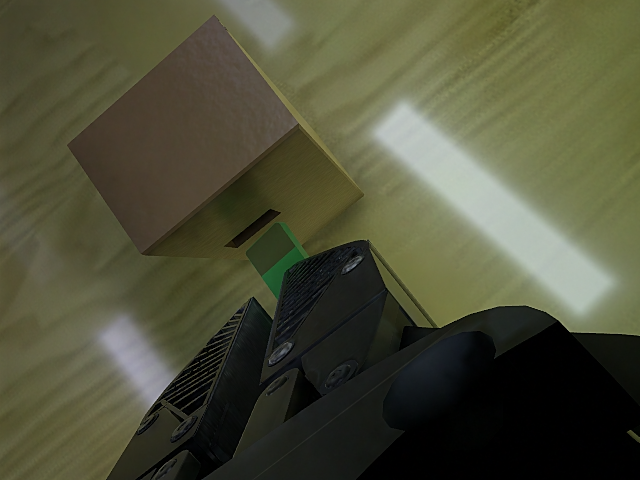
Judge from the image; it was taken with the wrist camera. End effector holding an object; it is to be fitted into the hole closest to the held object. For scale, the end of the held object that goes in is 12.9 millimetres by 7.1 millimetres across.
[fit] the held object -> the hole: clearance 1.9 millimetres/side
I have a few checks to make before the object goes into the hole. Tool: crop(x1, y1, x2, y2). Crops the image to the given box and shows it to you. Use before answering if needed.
crop(190, 160, 330, 300)
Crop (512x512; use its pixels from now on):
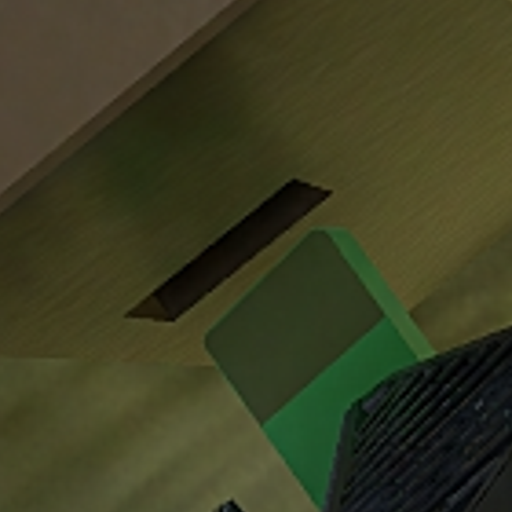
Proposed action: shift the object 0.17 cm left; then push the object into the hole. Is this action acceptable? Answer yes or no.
No. Swing the object's back end 6° to the near side, pivoting on its leading end. Then make that move, and push it straight in.
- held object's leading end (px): x=269, y=268
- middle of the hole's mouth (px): x=230, y=253
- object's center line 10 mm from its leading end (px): x=345, y=374
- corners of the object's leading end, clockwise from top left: x=194, y=317, x=321, y=221, x=342, y=221, x=220, y=312
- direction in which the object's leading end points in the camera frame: [-0.58, -0.81, 0.06]
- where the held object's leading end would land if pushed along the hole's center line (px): x=248, y=239
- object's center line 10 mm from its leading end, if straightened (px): x=345, y=372
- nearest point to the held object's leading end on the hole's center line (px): x=252, y=282
